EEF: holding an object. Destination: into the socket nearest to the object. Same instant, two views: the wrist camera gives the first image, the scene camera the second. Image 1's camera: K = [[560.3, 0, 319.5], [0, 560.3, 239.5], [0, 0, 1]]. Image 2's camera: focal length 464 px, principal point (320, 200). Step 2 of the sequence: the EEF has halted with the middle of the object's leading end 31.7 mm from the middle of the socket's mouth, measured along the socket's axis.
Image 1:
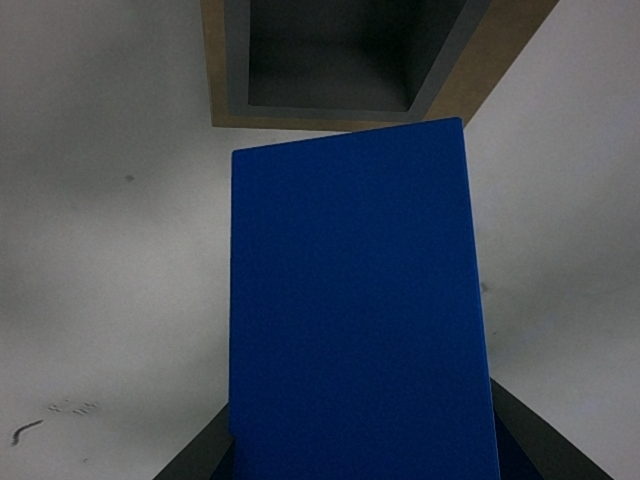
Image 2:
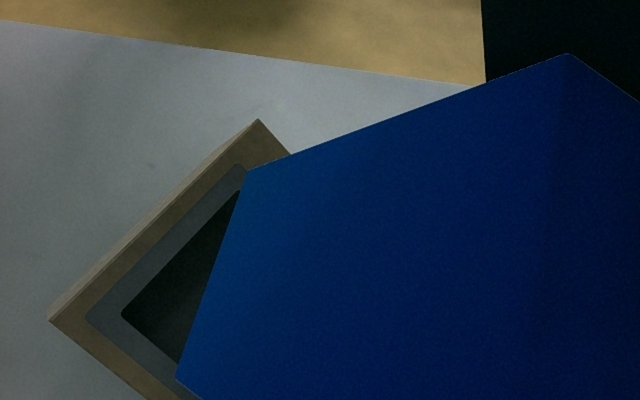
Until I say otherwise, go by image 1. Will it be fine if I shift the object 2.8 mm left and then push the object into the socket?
No. Swing the object's tail end 3.3 degrees towards the camera, pivoting on its leading end. Roll it 23.4 degrees clockwise, as seen from its tail end. Then make that move, and guide it straight in.

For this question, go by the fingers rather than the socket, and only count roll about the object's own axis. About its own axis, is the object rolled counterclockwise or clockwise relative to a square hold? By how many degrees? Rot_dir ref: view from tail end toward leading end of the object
counterclockwise, 10.1 degrees

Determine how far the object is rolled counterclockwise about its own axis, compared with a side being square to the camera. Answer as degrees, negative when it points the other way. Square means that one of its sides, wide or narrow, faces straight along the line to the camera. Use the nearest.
10.2
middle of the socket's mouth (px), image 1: (343, 57)
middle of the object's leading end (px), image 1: (363, 176)
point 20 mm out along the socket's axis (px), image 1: (348, 130)
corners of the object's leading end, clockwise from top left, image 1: (229, 149), (461, 114), (467, 196), (299, 215)
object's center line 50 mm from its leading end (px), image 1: (375, 406)
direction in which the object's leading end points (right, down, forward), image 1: [-0.03, -0.96, 0.26]
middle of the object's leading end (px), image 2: (304, 299)
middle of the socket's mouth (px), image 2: (244, 303)
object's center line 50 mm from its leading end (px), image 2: (495, 327)
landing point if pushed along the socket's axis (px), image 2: (250, 294)
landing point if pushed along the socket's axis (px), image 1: (355, 57)
